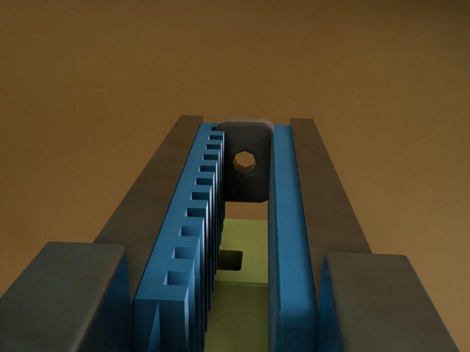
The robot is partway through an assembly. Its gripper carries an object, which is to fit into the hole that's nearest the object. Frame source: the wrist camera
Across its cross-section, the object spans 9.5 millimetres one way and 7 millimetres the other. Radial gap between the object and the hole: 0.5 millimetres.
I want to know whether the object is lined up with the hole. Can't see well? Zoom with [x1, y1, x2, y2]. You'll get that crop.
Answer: [110, 40, 370, 300]
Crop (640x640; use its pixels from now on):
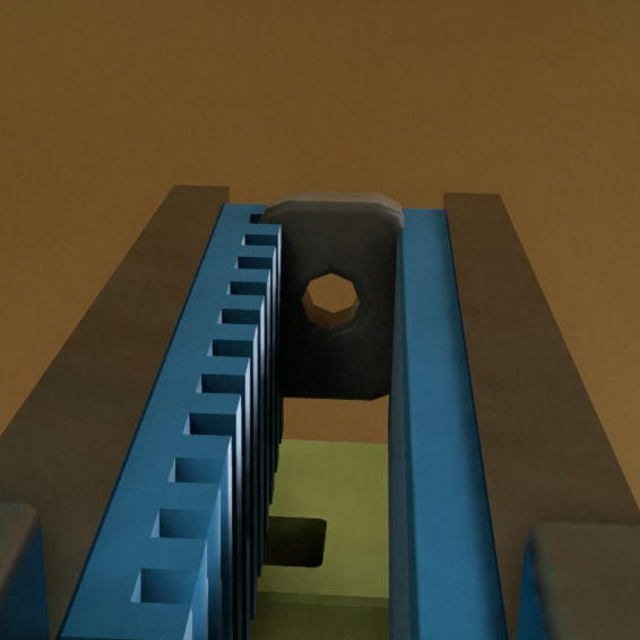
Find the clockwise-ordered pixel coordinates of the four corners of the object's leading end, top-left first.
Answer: [264, 373], [398, 377], [400, 404], [255, 399]
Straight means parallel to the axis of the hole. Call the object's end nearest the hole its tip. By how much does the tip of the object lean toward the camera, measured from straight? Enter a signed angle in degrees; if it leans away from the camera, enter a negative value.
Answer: 3.5°
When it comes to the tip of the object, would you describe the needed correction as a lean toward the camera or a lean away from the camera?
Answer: Away
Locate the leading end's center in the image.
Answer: [329, 388]
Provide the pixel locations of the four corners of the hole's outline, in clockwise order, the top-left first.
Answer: [178, 511], [327, 518], [322, 568], [159, 559]
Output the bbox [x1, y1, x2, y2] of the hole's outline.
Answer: [159, 511, 327, 568]
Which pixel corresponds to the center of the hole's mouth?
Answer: [246, 538]
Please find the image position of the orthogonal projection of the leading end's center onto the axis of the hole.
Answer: [249, 386]
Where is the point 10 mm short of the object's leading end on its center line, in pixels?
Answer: [333, 235]
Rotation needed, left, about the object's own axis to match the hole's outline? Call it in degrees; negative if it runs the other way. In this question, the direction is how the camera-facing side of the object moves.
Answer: 0.4
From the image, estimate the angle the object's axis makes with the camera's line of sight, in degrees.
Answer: 75.9 degrees
